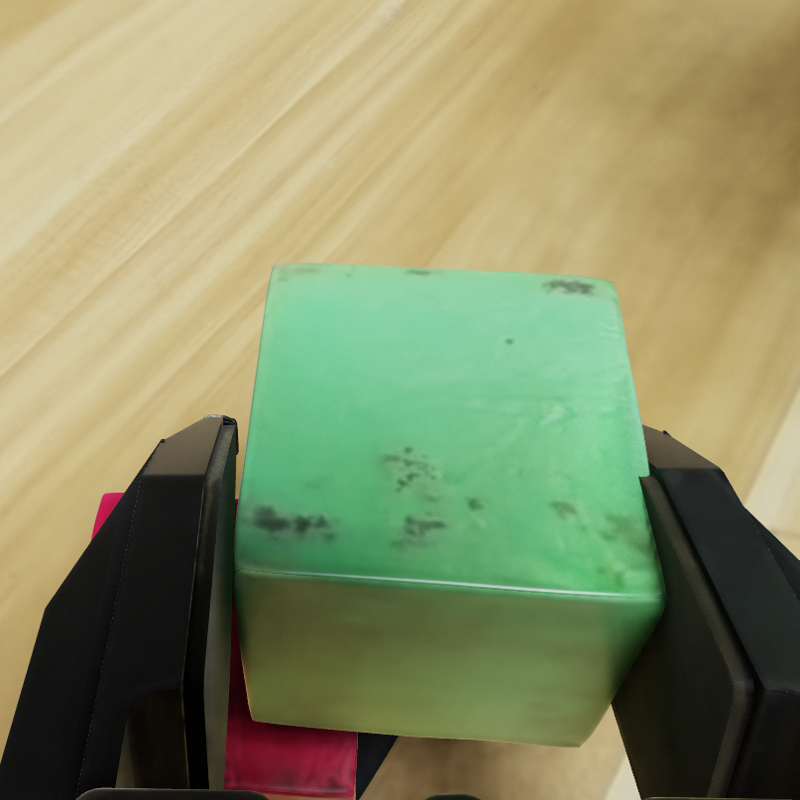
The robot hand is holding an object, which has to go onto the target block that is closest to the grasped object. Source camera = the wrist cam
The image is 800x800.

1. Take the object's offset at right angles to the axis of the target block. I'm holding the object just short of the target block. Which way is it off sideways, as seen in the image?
Right.

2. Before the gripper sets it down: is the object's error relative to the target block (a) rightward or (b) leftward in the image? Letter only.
a

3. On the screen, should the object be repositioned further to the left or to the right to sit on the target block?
It should be repositioned further to the left.

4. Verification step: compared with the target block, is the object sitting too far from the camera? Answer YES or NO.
YES

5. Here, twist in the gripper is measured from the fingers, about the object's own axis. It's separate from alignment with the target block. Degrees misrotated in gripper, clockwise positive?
+3°

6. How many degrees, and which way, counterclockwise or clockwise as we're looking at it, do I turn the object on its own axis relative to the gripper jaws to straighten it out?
3 degrees counterclockwise

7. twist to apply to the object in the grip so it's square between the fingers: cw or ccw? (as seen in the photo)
ccw

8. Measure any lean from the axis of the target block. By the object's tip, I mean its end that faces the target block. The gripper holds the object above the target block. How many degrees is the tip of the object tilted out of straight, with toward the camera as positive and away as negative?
+4°
